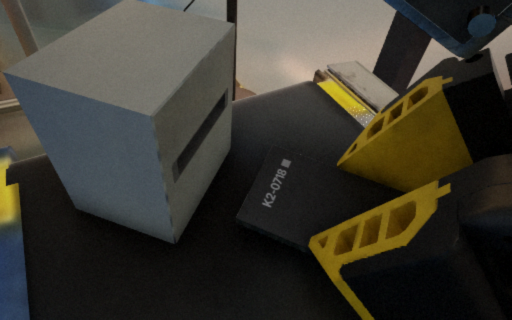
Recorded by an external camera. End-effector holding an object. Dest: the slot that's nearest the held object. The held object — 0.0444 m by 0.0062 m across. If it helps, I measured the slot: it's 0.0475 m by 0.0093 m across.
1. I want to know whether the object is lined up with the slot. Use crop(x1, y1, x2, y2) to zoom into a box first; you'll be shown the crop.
crop(90, 20, 370, 300)
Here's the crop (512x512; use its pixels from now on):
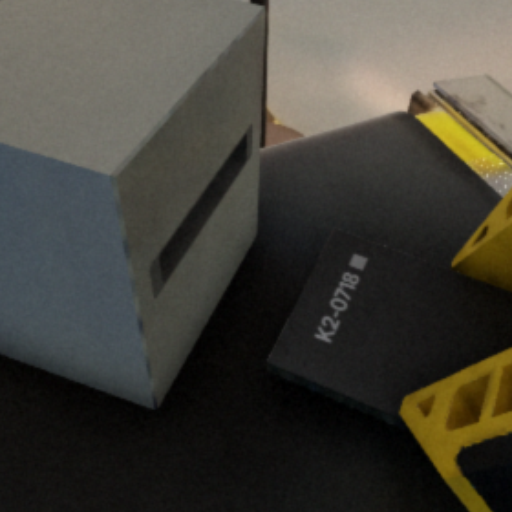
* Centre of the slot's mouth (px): (208, 202)
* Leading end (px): (302, 295)
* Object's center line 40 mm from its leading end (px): (445, 351)
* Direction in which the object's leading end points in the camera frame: [-0.91, -0.34, 0.22]
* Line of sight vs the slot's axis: 71 deg
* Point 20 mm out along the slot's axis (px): (287, 225)
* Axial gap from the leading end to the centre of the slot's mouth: 24.7 mm
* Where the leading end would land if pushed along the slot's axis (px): (217, 268)

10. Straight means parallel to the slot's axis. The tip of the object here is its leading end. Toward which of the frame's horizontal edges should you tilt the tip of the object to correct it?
Toward the bottom edge

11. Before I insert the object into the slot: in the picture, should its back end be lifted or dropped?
Lifted

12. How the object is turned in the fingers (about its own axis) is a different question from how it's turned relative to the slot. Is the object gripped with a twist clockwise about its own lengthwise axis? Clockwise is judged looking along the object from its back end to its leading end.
No

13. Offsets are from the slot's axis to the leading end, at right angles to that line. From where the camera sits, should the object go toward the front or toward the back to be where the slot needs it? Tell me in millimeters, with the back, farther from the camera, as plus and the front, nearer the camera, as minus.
-23.3 mm

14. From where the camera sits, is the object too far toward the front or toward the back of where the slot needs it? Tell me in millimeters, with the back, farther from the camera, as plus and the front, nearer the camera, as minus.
+23.3 mm

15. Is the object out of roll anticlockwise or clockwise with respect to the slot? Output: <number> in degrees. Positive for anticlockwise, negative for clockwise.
13

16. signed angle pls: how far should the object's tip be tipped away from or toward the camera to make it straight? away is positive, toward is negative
-3°

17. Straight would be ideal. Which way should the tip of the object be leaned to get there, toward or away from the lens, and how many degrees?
Toward the lens, 3°
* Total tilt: 5 deg
